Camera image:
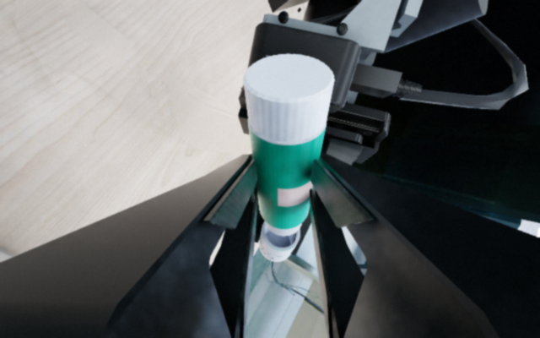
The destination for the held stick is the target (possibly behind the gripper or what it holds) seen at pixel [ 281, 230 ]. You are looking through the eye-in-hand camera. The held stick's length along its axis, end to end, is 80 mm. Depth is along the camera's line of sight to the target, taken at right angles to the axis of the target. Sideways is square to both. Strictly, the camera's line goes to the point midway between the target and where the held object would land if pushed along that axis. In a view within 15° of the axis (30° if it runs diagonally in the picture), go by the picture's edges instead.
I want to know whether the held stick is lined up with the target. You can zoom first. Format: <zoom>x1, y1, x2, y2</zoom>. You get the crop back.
<zoom>170, 110, 360, 300</zoom>
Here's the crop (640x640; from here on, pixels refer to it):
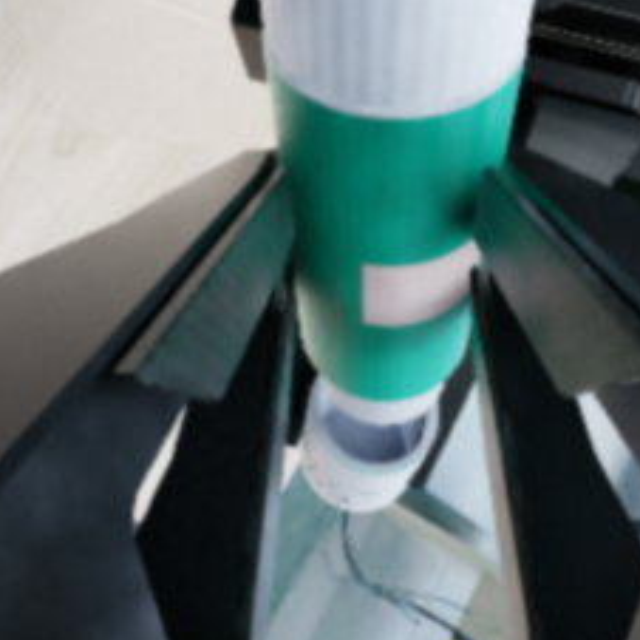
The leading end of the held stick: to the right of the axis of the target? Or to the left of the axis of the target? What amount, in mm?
1.3 mm left
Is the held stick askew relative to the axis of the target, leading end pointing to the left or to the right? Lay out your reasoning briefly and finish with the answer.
Leading end at (382,363)
50 mm back along its center line: (390,144)
If it were straight, that would be at (451,174)
The difference has a component of 68.2 px to the left
At about 9.53 px/mm, that's 68.2 / 9.53 = 7.2 mm
Its rear end leans asin(7.2 / 50) = 8° that way, so its leading end points to the right
=> Right
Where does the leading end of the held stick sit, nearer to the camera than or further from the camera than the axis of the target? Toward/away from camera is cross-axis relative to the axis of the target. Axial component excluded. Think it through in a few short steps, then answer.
Leading end at (382,363), target at (375,406)
Gap along the axis ≈ 27.3 mm
Pushed straight in, it lands at (361,421)
Its miss has a component of 18.8 px nearer to the camera
Scale that way ≈ 5.17 px/mm
Offset = 18.8 / 5.17 = 3.6 mm
=> Nearer
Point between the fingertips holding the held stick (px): (383,204)
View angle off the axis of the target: 21 deg
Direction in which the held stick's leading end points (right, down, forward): [0.03, 0.63, 0.78]
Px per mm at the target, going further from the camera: 5.1
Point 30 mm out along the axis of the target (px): (400,340)
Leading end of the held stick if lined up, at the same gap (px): (397,347)
